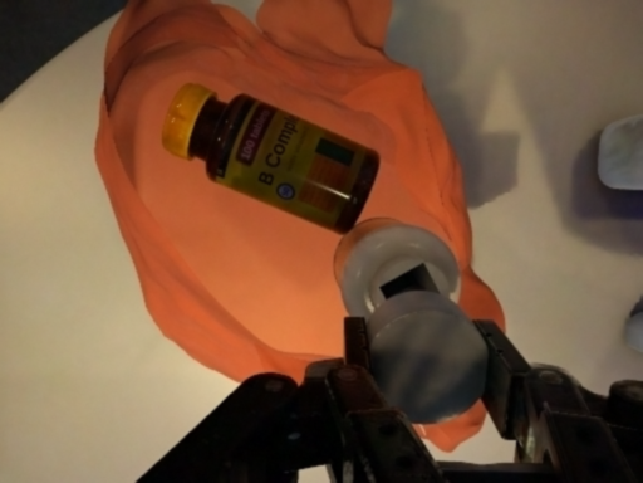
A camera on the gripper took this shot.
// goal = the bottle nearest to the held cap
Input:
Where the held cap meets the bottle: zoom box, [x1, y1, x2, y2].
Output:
[320, 240, 540, 460]
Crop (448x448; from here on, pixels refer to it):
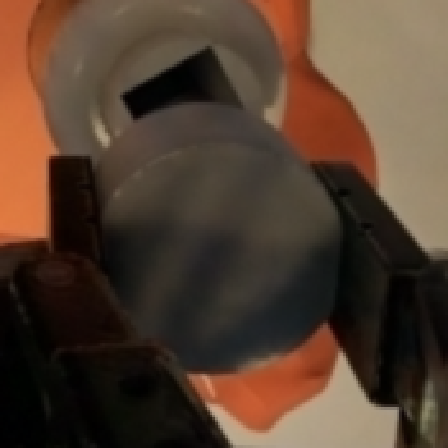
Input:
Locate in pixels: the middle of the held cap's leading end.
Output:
(197, 207)
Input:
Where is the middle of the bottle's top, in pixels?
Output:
(189, 114)
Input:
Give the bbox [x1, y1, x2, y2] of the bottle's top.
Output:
[113, 39, 264, 188]
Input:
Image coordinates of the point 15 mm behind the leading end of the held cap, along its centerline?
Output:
(213, 251)
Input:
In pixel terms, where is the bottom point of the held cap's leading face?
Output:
(192, 306)
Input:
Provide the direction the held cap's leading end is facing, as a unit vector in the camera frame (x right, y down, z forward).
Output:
[0.03, -0.26, 0.97]
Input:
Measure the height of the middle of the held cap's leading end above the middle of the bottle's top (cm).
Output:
3.39 cm
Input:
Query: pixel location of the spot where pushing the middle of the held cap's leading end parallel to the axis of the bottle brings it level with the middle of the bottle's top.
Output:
(159, 156)
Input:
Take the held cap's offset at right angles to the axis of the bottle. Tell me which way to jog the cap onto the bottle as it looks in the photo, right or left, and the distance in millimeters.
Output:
Right, 6.1 millimeters
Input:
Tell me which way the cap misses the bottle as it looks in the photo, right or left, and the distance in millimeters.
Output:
Left, 6.1 millimeters
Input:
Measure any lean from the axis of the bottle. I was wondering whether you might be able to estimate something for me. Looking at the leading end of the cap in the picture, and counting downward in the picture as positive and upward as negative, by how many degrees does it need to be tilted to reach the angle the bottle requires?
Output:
+9.1°
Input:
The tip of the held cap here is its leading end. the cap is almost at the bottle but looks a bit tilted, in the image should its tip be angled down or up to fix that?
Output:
its tip should be angled down.
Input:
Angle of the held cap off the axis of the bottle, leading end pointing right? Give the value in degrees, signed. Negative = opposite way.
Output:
+3.9
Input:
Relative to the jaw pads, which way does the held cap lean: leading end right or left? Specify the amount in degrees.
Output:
right, 0.5°
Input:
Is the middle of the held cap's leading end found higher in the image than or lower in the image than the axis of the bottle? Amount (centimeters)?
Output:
lower, 0.86 cm
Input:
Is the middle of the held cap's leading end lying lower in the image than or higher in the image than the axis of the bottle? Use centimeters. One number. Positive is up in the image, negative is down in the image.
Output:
-0.86
